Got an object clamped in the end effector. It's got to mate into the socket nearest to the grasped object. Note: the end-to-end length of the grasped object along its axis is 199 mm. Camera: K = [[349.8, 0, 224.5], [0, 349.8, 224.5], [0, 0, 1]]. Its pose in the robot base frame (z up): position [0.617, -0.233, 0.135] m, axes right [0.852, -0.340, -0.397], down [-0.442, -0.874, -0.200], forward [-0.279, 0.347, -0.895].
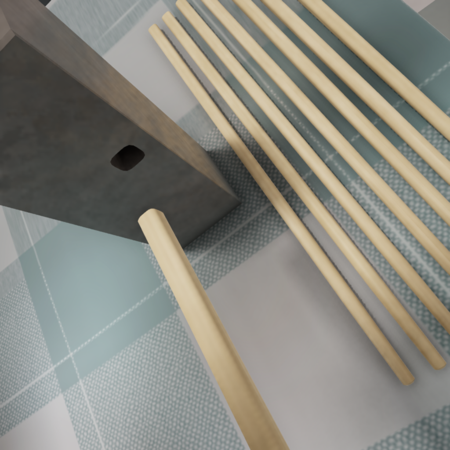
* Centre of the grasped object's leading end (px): x=150, y=215
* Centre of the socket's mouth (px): x=128, y=158
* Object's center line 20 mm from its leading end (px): x=184, y=283
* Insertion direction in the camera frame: [-0.49, -0.78, 0.39]
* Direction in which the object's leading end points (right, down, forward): [-0.48, -0.76, 0.44]
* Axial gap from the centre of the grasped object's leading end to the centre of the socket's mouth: 0.0176 m
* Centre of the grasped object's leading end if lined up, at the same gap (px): x=155, y=209
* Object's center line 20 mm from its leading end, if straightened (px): x=186, y=284
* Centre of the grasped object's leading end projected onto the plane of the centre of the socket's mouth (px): x=122, y=165

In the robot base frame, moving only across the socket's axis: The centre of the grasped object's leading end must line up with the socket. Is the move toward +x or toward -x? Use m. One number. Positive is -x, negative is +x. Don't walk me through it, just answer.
-0.0025

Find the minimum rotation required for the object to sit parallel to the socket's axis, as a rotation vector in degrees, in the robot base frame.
[3, 1, 0]

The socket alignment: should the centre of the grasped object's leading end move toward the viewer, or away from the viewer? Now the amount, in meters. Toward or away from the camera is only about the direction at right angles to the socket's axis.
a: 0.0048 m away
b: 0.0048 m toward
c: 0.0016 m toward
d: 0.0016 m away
c

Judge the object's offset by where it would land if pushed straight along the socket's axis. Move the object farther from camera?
No

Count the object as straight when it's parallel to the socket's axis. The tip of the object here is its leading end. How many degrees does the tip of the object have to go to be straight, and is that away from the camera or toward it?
3°, toward the camera

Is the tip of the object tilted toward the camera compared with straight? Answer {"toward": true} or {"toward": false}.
{"toward": false}
